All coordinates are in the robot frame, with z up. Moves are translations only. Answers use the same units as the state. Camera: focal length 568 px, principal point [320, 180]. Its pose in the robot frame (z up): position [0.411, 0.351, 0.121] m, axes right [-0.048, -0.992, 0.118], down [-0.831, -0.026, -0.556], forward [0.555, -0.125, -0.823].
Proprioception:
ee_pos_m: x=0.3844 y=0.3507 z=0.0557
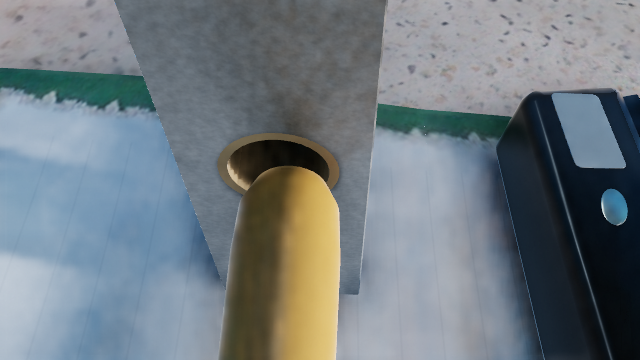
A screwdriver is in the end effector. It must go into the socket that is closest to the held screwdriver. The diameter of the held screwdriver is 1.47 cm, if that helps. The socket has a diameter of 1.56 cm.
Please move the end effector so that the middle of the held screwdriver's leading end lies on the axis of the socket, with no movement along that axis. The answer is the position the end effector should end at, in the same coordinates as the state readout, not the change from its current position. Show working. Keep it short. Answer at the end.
Now at x=0.3844 y=0.3507 z=0.0557
Move by x=0.0002 y=0.0020 z=-0.0008
x: 0.3844 + 0.0002 = 0.3846
y: 0.3507 + 0.0020 = 0.3527
z: 0.0557 - 0.0008 = 0.0549
So: x=0.3846 y=0.3527 z=0.0549
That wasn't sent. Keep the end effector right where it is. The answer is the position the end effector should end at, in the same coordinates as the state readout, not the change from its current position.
x=0.3844 y=0.3507 z=0.0557
